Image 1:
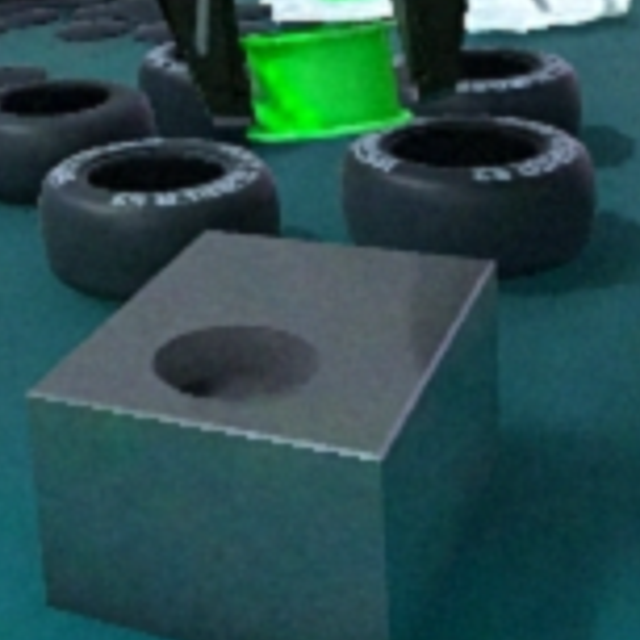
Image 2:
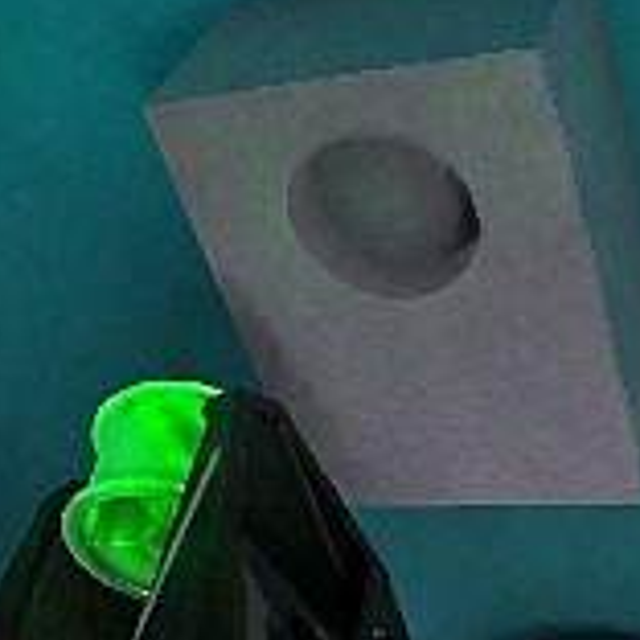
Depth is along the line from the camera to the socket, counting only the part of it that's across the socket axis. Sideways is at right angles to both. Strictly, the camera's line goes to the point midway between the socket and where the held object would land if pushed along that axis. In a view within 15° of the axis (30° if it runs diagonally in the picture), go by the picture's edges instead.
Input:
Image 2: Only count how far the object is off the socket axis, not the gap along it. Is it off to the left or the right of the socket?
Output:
left

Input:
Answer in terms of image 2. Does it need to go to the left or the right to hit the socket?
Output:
right

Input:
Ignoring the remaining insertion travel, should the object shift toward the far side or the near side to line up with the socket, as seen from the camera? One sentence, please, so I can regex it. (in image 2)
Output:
It should shift toward the near side.

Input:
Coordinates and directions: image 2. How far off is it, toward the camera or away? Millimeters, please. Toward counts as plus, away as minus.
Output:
-12.2 mm

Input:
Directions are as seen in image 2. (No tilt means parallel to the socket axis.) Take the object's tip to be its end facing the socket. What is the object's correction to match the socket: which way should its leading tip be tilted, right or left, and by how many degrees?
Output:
Right, 11.5 degrees

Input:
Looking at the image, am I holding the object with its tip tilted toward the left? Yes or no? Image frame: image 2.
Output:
Yes

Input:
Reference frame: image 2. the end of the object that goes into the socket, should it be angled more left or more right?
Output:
right
